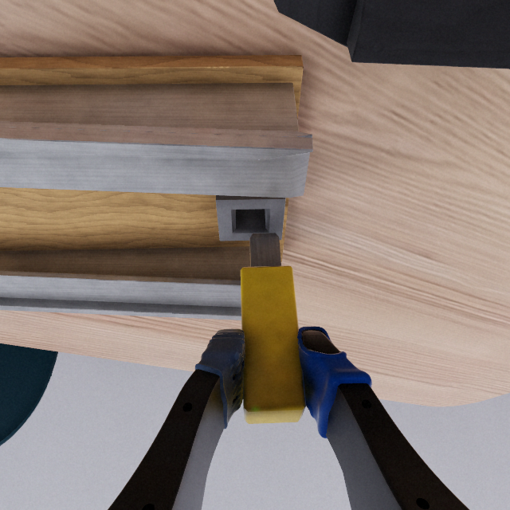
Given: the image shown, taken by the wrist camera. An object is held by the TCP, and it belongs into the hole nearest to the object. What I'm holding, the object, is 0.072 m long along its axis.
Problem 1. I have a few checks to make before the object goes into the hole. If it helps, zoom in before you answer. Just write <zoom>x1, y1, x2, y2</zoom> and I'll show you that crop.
<zoom>200, 170, 360, 330</zoom>
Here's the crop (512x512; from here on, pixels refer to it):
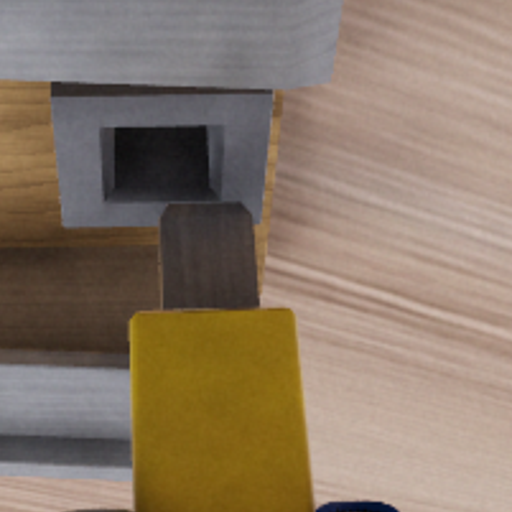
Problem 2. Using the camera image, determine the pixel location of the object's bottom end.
(203, 223)
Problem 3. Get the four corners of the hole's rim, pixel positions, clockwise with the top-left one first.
(103, 129), (221, 128), (217, 198), (107, 200)
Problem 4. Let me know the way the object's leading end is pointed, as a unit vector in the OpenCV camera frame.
[-0.04, -0.84, 0.54]
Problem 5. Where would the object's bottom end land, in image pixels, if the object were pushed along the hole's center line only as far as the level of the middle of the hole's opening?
(201, 179)
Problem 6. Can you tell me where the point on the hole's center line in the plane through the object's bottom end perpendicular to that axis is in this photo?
(163, 209)
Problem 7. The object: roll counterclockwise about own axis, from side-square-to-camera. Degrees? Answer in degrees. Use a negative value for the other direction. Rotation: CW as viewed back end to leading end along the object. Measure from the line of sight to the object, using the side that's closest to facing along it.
-3.0
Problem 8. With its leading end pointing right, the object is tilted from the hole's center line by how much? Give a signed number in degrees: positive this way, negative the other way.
-0.5
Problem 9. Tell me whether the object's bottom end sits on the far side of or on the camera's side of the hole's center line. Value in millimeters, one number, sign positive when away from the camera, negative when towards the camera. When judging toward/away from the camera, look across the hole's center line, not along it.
+3.4
